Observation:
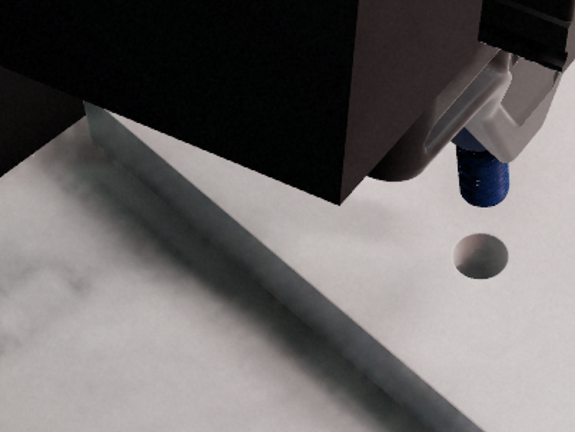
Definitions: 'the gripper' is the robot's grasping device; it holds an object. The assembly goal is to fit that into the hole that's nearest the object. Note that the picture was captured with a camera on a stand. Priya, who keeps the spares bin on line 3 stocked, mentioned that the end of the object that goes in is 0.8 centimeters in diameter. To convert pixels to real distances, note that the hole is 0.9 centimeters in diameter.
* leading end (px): (484, 188)
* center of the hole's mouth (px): (480, 255)
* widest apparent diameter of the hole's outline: 55 px
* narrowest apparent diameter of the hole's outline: 45 px
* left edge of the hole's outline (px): (452, 255)
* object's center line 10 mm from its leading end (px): (482, 154)
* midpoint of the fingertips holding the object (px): (482, 129)
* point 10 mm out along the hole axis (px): (480, 220)
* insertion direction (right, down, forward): [-0.02, 0.63, 0.77]
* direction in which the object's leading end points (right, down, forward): [0.02, 0.58, 0.81]
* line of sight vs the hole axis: 34.7 degrees
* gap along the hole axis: 16.5 mm
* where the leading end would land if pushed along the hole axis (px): (484, 247)

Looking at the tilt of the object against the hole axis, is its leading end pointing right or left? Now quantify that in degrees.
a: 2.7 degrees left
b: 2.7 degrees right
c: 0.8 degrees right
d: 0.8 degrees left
b

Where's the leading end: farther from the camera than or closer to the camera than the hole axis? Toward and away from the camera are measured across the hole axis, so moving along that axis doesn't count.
farther
